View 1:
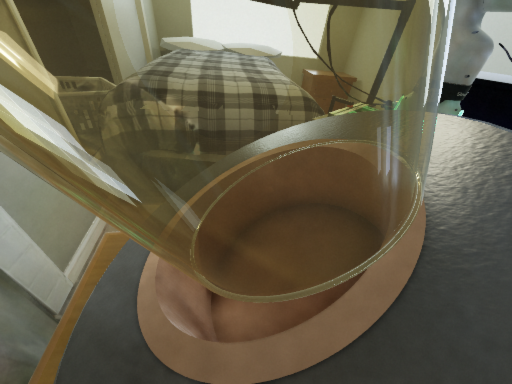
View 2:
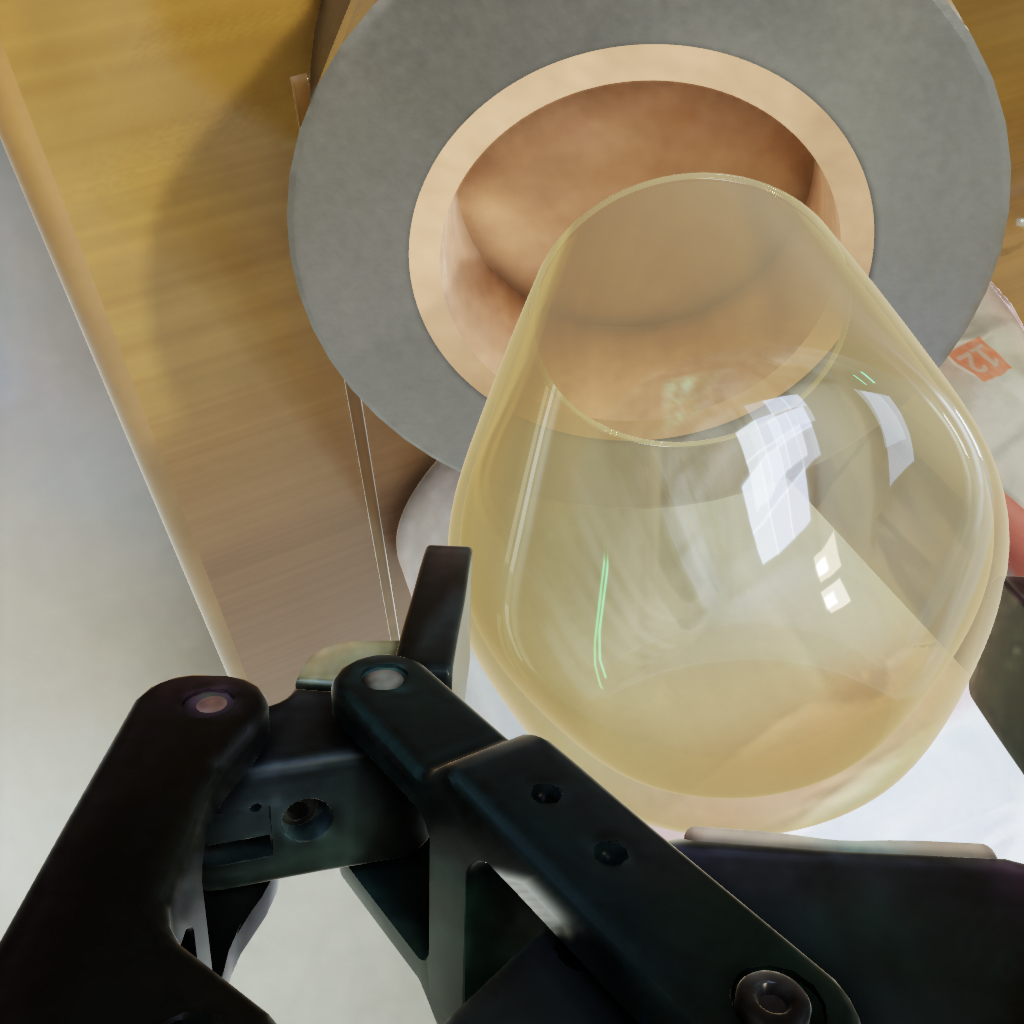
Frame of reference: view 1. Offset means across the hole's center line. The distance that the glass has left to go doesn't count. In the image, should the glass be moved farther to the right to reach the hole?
No
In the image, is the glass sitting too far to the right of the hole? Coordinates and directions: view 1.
Yes
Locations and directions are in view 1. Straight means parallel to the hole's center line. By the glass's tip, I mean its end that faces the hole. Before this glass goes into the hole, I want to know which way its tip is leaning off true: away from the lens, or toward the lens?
Toward the lens
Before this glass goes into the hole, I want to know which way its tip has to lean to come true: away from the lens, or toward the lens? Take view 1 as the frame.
Away from the lens
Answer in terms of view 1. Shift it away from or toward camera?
Away
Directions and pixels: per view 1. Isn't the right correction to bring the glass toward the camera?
No
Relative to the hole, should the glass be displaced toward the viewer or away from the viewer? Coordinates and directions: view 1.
Away from the viewer
